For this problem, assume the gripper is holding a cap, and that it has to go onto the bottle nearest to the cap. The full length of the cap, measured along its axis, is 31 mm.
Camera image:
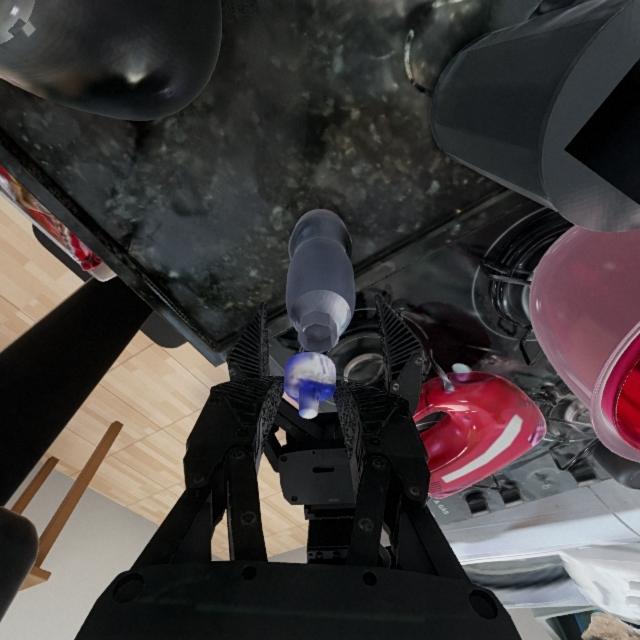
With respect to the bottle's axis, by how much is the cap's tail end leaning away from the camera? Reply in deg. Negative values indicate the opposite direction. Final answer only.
7.9
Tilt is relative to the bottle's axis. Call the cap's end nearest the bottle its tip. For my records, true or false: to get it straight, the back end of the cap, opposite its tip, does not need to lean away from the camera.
True
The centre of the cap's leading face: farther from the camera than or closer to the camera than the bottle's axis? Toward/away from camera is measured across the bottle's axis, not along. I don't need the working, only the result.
Farther
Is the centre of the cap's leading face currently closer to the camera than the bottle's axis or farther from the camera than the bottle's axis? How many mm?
Farther, 11 mm
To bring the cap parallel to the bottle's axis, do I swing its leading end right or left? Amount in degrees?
Left, 0.8 deg
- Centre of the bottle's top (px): (317, 338)
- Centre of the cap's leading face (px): (310, 368)
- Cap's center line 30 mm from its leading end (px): (308, 412)
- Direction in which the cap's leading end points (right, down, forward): [0.02, -0.66, 0.75]
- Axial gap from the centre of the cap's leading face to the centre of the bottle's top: 15 mm
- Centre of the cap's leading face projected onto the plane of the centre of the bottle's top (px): (310, 352)
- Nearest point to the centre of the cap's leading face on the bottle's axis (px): (317, 353)
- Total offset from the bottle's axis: 12 mm
